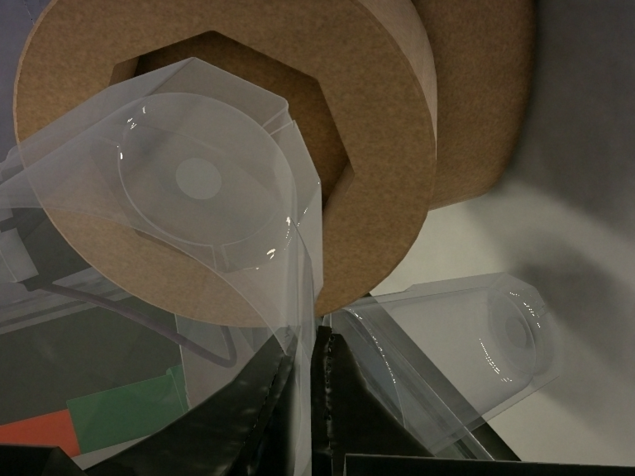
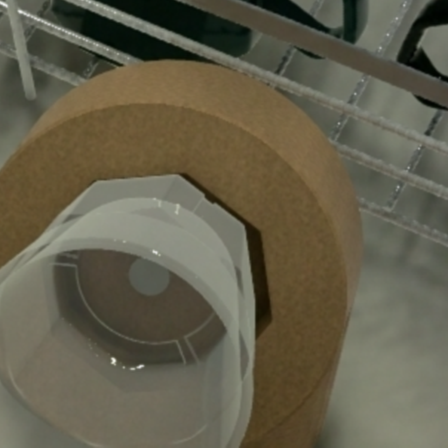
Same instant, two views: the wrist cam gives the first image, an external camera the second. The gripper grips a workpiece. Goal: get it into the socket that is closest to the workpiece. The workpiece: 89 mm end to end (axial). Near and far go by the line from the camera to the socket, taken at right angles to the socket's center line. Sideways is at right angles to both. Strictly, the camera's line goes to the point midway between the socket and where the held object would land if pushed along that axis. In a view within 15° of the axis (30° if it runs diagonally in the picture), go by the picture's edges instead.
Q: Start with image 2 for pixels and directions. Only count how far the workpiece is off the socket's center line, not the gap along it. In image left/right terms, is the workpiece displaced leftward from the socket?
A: Yes

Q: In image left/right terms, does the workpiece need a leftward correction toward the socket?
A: No

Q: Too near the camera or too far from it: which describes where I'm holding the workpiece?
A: Too near the camera.

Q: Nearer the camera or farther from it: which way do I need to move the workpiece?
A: Farther from it.
